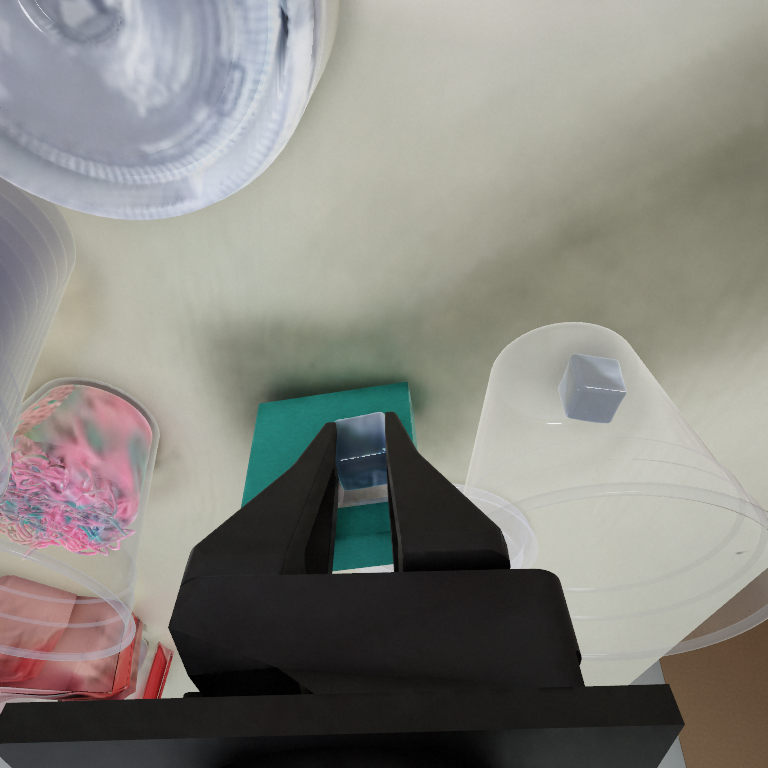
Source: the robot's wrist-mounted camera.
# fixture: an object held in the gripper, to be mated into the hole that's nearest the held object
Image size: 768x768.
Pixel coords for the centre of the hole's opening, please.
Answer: [365, 475]

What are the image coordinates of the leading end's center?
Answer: [369, 466]

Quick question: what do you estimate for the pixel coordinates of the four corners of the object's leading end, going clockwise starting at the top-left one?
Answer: [341, 450], [393, 440], [399, 484], [343, 493]

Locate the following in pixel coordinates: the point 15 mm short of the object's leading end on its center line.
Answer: [360, 440]

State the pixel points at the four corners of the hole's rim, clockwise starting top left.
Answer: [336, 456], [394, 448], [397, 495], [334, 503]

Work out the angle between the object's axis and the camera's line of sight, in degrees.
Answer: 35°

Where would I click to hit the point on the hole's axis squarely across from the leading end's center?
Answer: [362, 463]

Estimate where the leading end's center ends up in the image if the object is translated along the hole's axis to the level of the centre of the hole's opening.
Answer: [372, 477]

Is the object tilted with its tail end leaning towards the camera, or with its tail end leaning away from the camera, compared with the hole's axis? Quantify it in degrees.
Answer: towards, 5°

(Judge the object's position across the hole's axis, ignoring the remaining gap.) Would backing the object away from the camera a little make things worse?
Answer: No

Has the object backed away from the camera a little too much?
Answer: No

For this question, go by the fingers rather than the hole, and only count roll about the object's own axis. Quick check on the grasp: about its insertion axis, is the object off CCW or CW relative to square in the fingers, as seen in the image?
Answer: CCW

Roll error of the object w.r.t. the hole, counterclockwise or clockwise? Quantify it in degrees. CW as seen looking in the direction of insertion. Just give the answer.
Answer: counterclockwise, 3°

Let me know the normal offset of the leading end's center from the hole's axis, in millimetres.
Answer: 2.9 mm
